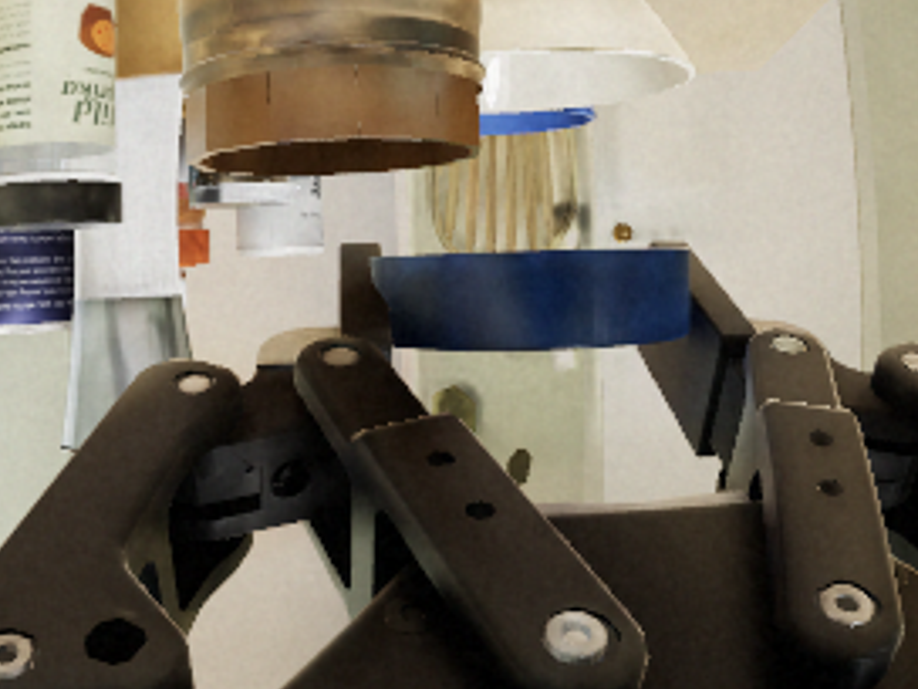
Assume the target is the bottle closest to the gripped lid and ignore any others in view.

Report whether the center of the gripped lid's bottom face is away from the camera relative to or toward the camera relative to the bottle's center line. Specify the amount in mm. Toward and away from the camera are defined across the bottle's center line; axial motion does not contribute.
Can't tell exactly from this view: probably between 2.0 mm toward and 13.0 mm away. I'd look again from closer, or from another side.
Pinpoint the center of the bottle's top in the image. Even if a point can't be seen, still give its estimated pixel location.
[335, 161]
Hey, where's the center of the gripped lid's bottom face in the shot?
[530, 252]
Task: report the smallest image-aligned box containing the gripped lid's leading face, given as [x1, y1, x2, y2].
[370, 247, 689, 258]
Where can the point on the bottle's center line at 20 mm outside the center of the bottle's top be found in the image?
[341, 293]
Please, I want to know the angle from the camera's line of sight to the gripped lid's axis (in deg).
89.3°
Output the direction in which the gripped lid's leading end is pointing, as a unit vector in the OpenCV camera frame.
[-0.03, -1.00, -0.01]
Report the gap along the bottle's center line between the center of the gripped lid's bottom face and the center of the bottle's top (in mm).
14.9 mm
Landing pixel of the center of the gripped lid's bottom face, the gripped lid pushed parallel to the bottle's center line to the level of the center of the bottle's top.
[525, 159]
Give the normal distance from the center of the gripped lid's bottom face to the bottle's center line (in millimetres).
30.8 mm
